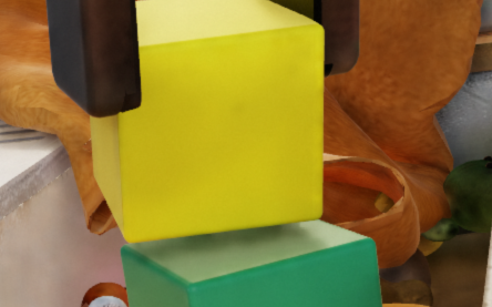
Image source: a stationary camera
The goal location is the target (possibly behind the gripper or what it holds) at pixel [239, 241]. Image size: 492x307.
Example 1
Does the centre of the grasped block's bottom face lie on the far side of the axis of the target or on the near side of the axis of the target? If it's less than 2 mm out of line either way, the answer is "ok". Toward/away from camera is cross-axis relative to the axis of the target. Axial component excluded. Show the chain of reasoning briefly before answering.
Lower end at (200, 198), target at (239, 241)
Gap along the axis ≈ 6.1 mm
Pushed straight on, it lands at (206, 235)
Its miss has a component of 9.9 px to the far side
Scale that way ≈ 1.74 px/mm
Offset = 9.9 / 1.74 = 5.7 mm
So: Far side
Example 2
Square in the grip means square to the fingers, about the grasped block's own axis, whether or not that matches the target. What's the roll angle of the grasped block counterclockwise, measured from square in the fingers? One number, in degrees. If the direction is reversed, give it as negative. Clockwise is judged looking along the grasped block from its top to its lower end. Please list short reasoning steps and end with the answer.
Across its lower end, its midline runs from (108, 210) to (293, 187)
Square in the fingers, that would run from (111, 215) to (288, 183)
So it's rolled about 8° clockwise
So: -8
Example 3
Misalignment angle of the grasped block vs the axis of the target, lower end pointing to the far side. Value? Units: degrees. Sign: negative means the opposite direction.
+8
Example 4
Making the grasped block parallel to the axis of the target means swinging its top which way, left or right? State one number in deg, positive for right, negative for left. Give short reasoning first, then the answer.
Lower end at (200, 198)
20 mm back along its center line: (196, 75)
If it were straight, that would be at (182, 73)
The difference has a component of 14.0 px right
At about 6.77 px/mm, that's 14.0 / 6.77 = 2.1 mm
Its top leans asin(2.1 / 20) = 6° that way, so its lower end points left
So: -6
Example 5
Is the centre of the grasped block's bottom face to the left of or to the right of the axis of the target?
Left
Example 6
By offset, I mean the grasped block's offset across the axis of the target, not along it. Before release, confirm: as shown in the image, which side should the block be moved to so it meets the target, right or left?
Right
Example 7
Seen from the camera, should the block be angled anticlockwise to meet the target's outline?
Yes
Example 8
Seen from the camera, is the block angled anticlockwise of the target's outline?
No
